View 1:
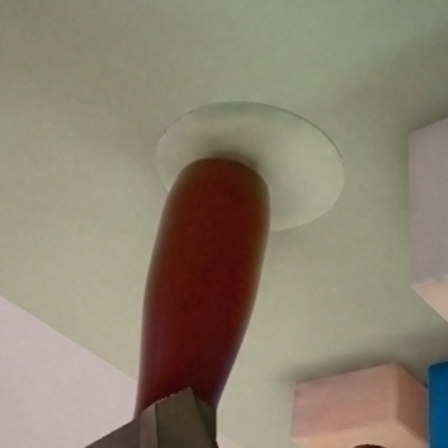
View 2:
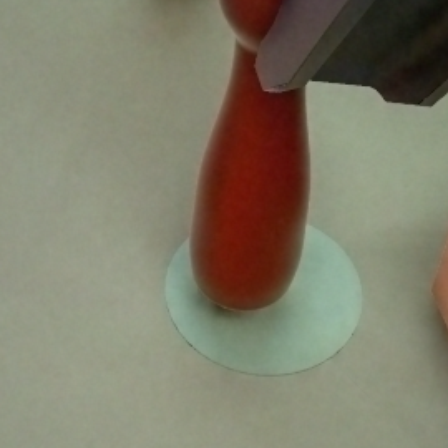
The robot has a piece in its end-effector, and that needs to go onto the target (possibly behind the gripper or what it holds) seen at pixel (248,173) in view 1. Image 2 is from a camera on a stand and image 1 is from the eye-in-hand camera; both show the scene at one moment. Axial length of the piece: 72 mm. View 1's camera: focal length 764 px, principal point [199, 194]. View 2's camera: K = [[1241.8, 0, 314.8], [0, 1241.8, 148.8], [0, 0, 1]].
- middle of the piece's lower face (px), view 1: [223, 188]
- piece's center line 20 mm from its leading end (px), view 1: [203, 279]
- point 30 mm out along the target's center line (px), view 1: [223, 317]
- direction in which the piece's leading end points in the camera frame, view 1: [0.18, -0.74, 0.65]
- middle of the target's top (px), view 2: [264, 288]
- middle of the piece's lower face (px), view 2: [242, 273]
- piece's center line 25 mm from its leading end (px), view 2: [255, 172]
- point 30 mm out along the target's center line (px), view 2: [284, 173]
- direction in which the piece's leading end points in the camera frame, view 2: [-0.13, 0.70, 0.71]
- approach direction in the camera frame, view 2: [-0.13, 0.67, 0.73]
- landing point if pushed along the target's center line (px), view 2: [240, 283]
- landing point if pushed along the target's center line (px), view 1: [225, 175]
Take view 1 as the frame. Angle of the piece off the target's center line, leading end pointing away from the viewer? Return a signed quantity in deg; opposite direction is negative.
+1
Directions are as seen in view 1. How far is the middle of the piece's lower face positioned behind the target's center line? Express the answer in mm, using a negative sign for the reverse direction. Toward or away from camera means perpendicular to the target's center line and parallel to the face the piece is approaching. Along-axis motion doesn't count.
+1
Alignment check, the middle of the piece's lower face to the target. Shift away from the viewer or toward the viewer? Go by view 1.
toward
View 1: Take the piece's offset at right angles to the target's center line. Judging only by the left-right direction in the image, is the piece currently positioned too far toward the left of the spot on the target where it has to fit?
Yes
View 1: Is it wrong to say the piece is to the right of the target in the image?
Yes
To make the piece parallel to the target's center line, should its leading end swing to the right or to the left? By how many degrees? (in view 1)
left, 1 deg
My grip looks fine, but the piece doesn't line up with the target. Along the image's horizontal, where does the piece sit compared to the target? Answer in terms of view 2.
To the left of it.
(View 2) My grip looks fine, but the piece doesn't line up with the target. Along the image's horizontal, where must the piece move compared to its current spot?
To the right of it.
